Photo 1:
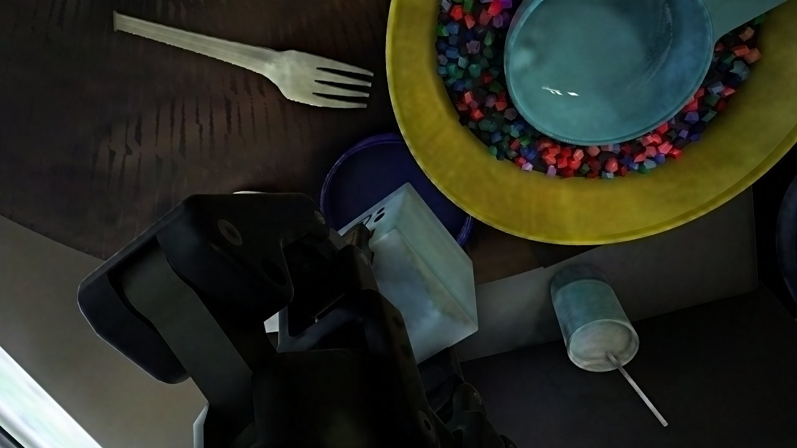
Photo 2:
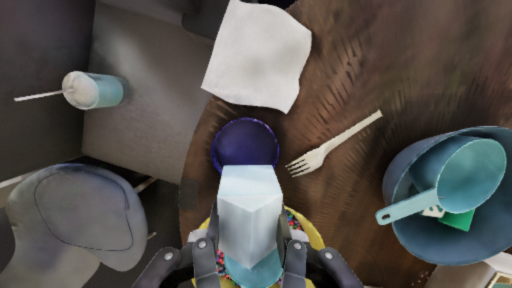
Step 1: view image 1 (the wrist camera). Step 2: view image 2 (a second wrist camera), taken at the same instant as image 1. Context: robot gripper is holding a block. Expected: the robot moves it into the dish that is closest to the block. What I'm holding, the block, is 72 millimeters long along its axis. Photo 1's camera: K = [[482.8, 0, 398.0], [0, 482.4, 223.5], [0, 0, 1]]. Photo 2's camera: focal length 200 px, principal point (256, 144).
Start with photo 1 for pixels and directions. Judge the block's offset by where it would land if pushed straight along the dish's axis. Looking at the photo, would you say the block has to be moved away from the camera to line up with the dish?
Yes
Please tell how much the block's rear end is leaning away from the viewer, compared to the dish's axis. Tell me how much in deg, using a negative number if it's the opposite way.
-8
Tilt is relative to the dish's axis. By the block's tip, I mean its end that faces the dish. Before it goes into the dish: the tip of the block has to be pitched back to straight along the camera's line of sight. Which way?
Toward the lens
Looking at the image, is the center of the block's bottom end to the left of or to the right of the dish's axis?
right
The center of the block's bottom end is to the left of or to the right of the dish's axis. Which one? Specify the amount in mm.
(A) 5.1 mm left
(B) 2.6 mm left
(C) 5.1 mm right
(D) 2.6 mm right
C
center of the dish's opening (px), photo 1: (395, 212)
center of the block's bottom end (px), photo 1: (396, 251)
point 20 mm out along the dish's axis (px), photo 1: (391, 228)
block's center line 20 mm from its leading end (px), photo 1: (391, 270)
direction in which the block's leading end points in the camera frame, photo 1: [0.10, -0.35, 0.93]
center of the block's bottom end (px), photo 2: (247, 187)
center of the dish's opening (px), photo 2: (244, 152)
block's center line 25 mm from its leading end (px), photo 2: (248, 201)
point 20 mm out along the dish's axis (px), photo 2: (243, 157)
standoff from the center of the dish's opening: 68.7 mm
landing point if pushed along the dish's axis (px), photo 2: (250, 164)
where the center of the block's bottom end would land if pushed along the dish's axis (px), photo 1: (410, 188)
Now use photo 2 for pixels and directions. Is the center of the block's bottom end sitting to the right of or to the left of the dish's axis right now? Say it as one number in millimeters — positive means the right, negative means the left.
9.4
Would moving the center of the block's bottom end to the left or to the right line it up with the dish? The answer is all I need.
left
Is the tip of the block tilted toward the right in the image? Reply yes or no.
no
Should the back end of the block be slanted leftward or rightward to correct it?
It should be slanted leftward.
